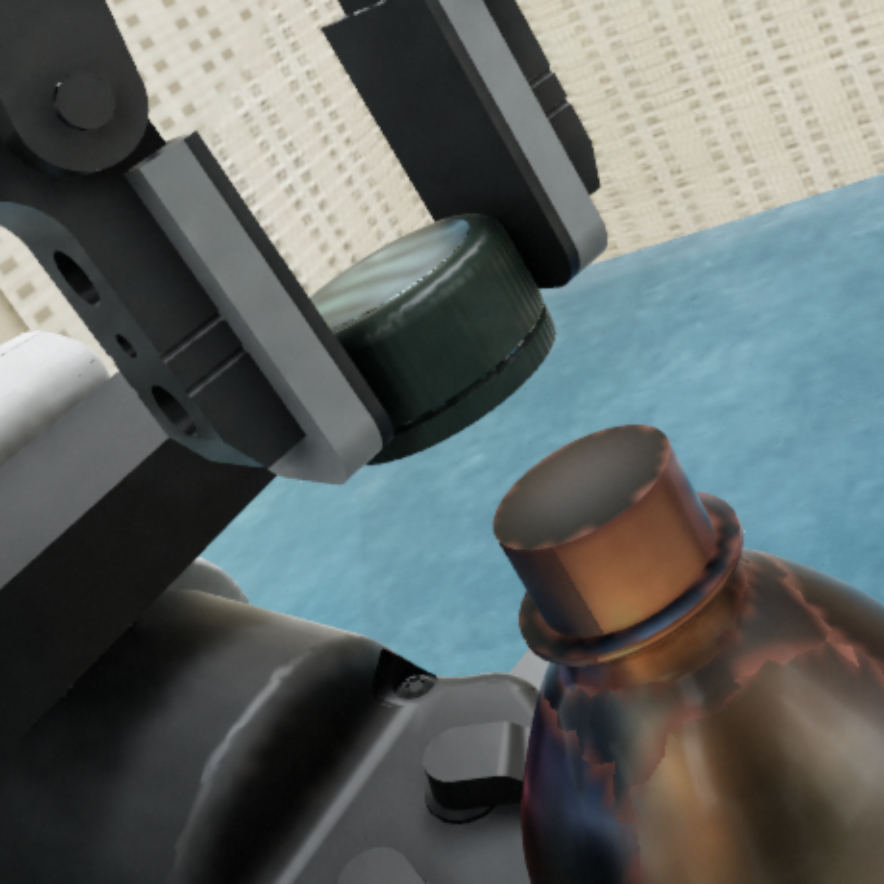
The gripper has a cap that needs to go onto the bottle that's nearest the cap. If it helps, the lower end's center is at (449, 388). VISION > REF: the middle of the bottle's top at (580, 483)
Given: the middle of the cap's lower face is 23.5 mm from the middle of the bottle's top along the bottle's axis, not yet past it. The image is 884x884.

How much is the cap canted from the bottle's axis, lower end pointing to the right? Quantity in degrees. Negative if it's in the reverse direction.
2

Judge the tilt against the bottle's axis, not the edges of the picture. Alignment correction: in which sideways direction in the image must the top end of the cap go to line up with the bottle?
Right

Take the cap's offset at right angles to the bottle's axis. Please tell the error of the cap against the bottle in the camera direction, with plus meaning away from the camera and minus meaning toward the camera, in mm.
-9 mm

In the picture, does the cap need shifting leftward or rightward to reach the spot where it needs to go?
It needs shifting rightward.

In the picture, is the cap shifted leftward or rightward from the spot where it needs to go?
It's shifted leftward.
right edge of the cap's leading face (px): (555, 323)
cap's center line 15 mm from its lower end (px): (382, 281)
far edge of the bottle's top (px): (558, 448)
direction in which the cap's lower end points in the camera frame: [0.46, 0.83, 0.30]
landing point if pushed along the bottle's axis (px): (540, 546)
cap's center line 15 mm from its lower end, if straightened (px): (386, 279)
